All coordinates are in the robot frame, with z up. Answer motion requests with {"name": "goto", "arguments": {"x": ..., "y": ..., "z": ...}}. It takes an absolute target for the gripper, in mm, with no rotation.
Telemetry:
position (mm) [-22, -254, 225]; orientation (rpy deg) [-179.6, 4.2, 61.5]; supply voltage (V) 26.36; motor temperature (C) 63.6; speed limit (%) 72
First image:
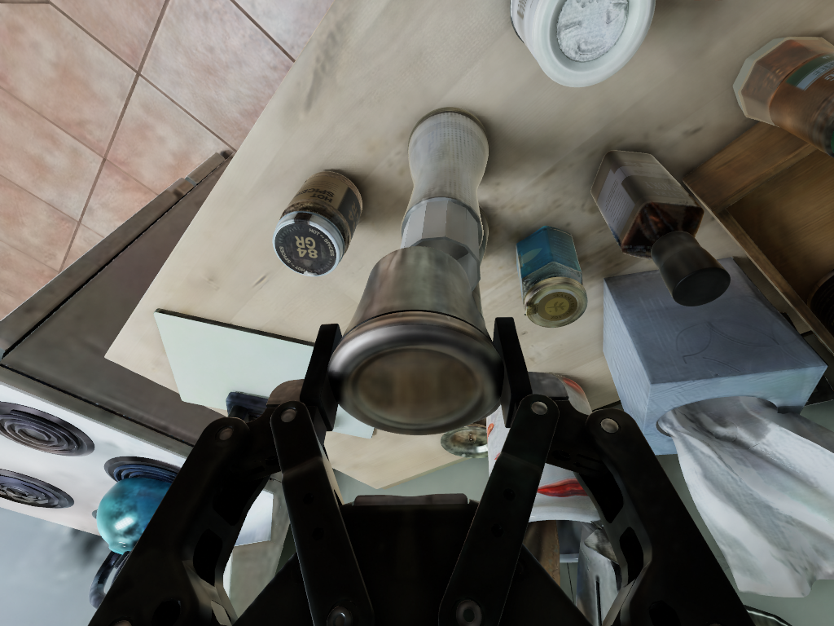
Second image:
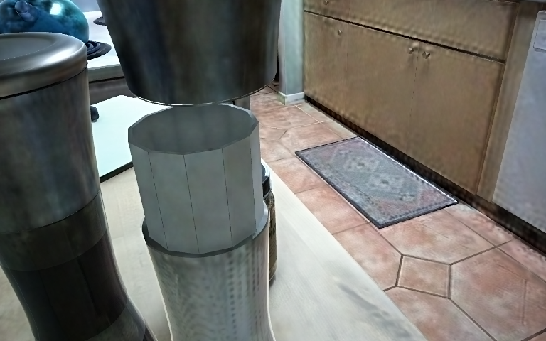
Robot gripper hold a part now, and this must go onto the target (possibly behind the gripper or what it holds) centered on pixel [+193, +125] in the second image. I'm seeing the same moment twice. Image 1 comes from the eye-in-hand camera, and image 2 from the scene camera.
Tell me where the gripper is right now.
[-22, -254, 225]

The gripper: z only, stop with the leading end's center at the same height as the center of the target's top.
{"name": "goto", "arguments": {"x": -22, "y": -254, "z": 211}}
